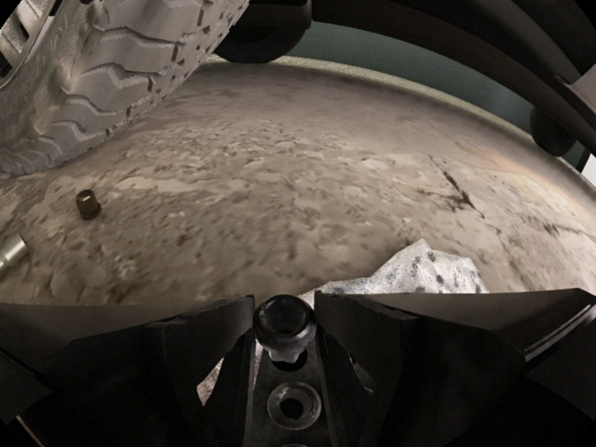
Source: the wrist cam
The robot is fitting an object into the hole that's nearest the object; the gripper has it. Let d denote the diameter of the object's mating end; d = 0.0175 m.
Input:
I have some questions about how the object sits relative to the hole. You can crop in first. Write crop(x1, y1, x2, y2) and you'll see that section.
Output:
crop(210, 270, 330, 390)
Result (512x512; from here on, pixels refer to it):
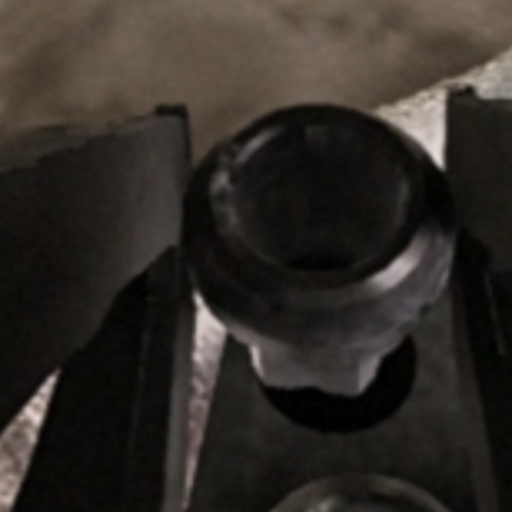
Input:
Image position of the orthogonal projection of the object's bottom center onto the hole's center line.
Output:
x=351, y=300
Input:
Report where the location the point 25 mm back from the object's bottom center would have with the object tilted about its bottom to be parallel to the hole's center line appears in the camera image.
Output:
x=344, y=209
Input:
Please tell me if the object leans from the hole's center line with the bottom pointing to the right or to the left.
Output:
Right
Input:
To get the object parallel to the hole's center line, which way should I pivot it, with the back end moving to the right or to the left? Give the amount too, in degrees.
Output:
Right, 4.4 deg
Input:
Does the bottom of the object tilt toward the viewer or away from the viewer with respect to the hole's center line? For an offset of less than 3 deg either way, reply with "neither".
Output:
neither
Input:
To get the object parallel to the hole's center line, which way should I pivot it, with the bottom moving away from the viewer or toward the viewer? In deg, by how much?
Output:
Toward, 1.5 deg
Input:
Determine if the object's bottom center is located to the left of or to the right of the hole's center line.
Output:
Left
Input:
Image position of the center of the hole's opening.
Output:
x=335, y=358
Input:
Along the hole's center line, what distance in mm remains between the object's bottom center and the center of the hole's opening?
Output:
19 mm
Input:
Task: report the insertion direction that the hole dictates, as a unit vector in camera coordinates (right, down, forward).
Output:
[-0.12, 0.75, 0.65]
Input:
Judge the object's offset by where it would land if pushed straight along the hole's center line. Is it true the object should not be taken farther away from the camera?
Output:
No
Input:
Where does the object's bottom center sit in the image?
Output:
x=320, y=320
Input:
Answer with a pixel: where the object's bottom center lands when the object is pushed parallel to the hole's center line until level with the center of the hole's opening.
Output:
x=308, y=376
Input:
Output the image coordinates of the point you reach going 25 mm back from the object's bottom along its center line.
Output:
x=318, y=211
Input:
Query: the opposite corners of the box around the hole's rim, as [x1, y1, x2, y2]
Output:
[254, 287, 417, 433]
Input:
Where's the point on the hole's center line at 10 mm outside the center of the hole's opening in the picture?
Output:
x=343, y=330
